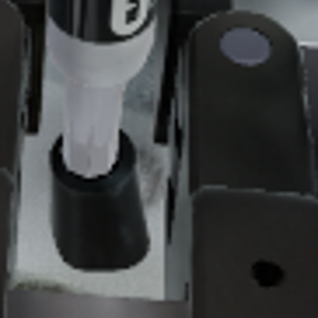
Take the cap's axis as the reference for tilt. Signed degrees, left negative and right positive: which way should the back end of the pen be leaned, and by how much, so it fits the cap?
-6°
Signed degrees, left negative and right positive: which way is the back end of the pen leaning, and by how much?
+6°
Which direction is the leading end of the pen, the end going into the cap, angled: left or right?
left
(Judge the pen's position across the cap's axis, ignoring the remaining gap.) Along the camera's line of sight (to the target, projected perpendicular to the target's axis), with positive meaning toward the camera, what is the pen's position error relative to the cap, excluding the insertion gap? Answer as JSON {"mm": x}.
{"mm": 7.1}
